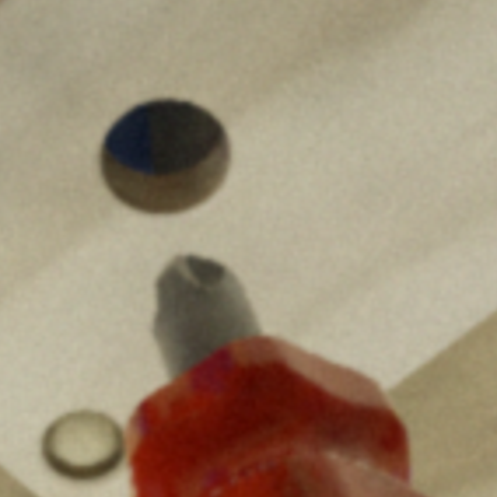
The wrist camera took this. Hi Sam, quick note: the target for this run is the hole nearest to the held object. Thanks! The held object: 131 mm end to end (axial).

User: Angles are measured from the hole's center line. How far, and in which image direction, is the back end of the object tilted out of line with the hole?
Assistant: 5° to the right
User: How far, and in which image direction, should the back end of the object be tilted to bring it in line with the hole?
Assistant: 5° to the left
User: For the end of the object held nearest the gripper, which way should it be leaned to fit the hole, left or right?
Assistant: left
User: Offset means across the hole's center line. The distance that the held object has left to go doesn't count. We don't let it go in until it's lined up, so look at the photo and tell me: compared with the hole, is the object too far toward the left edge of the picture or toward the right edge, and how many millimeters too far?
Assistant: Toward the right edge, 0.7 mm
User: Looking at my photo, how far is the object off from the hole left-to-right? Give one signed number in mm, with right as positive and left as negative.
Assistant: +0.7 mm
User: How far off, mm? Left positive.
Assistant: -0.7 mm
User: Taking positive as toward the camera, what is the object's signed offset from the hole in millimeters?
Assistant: -1.9 mm
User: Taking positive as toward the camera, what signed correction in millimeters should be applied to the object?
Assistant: +1.9 mm
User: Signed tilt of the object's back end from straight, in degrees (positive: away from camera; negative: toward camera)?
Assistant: -12°
